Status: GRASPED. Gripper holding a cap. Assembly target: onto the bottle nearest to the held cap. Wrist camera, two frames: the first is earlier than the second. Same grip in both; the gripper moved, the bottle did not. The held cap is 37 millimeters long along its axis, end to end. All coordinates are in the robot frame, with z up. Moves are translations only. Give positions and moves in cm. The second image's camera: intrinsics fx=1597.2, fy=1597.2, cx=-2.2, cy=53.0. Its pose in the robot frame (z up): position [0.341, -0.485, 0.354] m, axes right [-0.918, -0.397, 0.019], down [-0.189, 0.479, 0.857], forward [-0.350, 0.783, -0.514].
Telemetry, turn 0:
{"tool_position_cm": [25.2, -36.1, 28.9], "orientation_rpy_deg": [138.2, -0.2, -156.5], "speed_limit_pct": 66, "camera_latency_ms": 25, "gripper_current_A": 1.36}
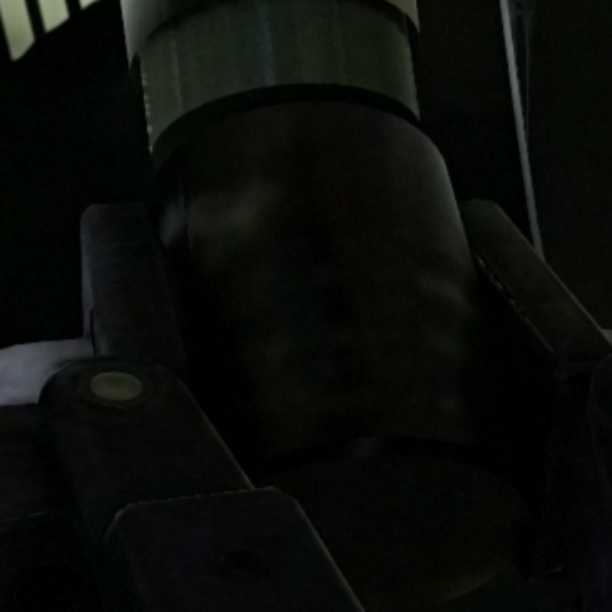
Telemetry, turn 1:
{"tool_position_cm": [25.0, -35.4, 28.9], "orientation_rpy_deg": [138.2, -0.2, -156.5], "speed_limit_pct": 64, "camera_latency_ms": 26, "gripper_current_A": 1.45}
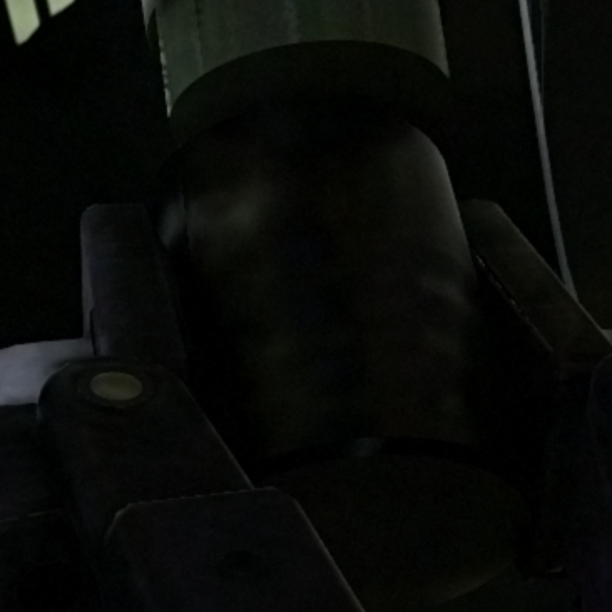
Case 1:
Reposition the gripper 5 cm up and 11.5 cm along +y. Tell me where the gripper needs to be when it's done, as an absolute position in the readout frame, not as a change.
[25.0, -23.9, 33.9]
